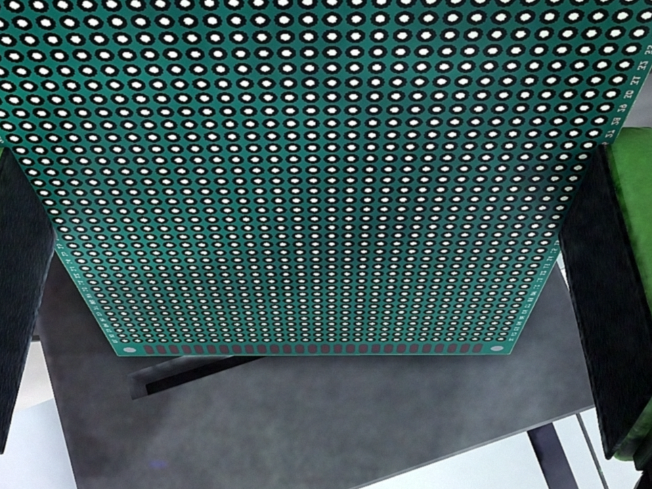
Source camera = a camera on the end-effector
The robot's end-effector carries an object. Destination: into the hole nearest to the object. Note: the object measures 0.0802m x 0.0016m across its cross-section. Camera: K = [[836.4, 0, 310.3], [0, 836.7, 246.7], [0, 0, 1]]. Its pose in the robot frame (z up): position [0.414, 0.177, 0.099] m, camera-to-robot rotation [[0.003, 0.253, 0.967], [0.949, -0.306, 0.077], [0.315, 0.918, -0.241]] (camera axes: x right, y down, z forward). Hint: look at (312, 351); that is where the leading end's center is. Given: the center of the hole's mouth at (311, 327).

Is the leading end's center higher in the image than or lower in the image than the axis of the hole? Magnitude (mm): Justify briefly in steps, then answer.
Leading end at (312, 351), hole at (311, 327)
Gap along the axis ≈ 14.3 mm
Pushed straight in, it lands at (312, 360)
Its miss has a component of 32.6 px down in the image
Scale that way ≈ 4.48 px/mm
Offset = 32.6 / 4.48 = 7.3 mm
Answer: lower, 7.3 mm
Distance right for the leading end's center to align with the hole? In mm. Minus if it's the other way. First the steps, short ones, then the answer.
Leading end at (312, 351), hole at (311, 327)
Gap along the axis ≈ 14.3 mm
Pushed straight in, it lands at (312, 360)
Its miss has a component of 1.3 px right
Scale that way ≈ 4.5 px/mm
Offset = 1.3 / 4.5 = 0.3 mm
Answer: -0.3
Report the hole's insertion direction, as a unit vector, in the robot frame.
[1.00, 0.00, 0.00]
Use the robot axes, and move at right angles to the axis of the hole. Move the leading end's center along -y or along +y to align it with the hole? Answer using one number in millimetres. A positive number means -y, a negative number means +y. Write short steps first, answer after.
Move right ≈ -0.3 mm, along [0.00, 0.95, 0.32]
Move down in the image ≈ -7.3 mm, along [0.00, -0.32, 0.95]
y: -0.3 × 0.95 + -7.3 × -0.32 = 2.1 mm
Answer: -2.1
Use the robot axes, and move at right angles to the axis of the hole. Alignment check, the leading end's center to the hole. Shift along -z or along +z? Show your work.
Move right ≈ -0.3 mm, along [0.00, 0.95, 0.32]
Move down in the image ≈ -7.3 mm, along [0.00, -0.32, 0.95]
z: -0.3 × 0.32 + -7.3 × 0.95 = -7.0 mm
Answer: -z
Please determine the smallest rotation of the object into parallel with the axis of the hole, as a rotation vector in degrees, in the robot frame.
[0, 14, 4]
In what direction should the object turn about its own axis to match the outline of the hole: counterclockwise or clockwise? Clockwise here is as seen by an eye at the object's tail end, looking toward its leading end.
counterclockwise
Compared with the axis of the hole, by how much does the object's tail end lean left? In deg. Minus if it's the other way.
1
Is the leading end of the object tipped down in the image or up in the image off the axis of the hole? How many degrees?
down, 15 degrees
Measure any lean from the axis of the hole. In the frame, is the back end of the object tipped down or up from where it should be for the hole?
up
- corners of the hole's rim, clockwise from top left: (125, 374), (483, 258), (492, 282), (132, 400)
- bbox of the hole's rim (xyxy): [125, 258, 492, 400]
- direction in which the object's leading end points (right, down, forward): [0.02, 0.49, 0.87]
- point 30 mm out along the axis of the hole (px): (311, 302)
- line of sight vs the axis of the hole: 9 degrees
